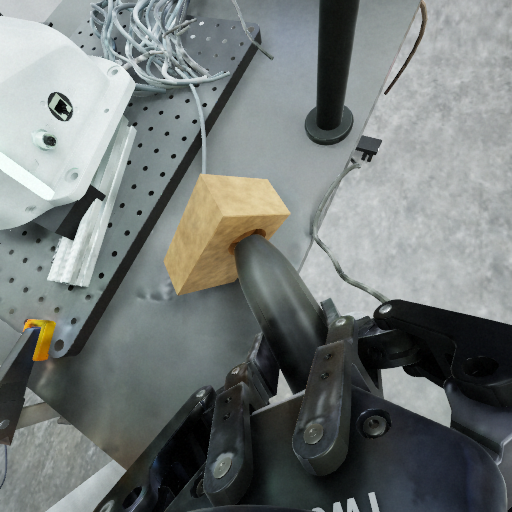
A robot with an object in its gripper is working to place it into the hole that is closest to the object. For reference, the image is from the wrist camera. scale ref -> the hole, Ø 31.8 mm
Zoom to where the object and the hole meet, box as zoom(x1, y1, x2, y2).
zoom(140, 160, 360, 380)
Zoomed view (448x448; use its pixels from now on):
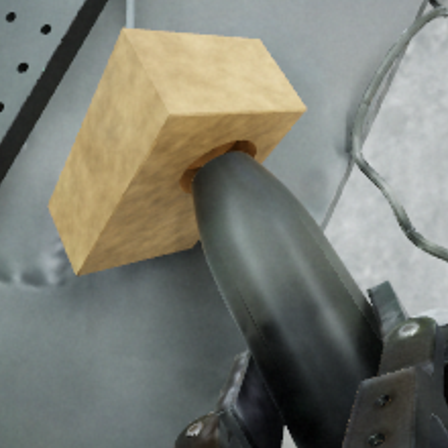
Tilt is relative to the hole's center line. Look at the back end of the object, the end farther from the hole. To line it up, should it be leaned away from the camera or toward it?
Away
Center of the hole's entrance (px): (218, 168)
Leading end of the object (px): (221, 173)
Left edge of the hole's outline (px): (181, 189)
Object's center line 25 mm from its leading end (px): (251, 226)
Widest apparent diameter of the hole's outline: 86 px
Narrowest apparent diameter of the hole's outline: 36 px
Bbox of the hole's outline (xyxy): [179, 140, 256, 193]
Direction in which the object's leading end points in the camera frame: [-0.43, -0.76, 0.49]
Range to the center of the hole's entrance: 19.3 cm
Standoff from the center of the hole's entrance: 2.5 mm
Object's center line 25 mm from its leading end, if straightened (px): (253, 230)
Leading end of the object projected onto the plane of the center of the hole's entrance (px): (218, 167)
